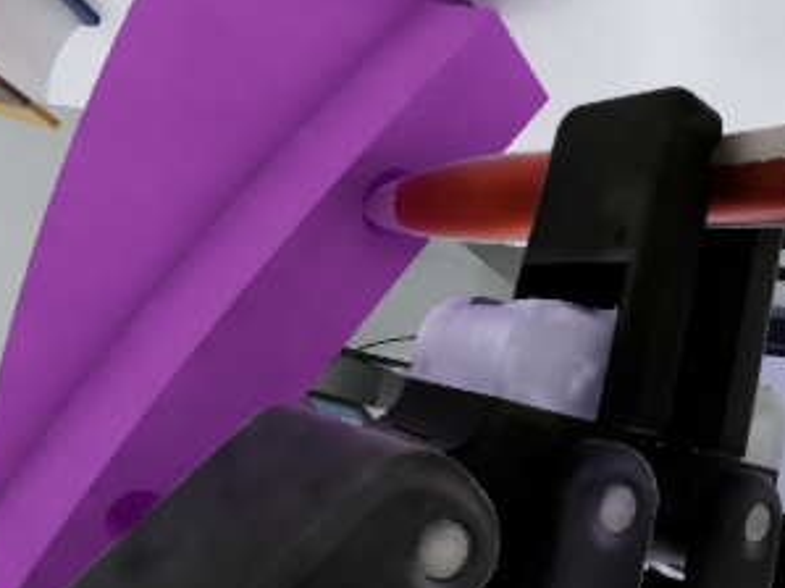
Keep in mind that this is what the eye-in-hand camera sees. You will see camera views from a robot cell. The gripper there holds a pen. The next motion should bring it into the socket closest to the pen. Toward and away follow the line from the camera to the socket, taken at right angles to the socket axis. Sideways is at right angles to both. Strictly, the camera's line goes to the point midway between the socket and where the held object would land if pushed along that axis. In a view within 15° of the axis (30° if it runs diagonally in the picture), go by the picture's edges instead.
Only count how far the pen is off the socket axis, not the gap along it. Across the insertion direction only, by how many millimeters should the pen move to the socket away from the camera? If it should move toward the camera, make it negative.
+6 mm
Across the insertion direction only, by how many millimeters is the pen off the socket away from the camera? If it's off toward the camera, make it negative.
-6 mm
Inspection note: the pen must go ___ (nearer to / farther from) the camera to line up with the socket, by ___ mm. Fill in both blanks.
Farther from, 6 mm
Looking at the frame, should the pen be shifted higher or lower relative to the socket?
Higher
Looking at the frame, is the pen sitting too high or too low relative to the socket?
Too low
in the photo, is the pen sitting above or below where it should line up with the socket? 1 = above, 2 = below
2
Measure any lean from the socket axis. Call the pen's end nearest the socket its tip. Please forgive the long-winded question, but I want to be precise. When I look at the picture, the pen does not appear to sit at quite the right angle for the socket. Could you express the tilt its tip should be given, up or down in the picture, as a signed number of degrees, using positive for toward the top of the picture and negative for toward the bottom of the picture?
+14.5°
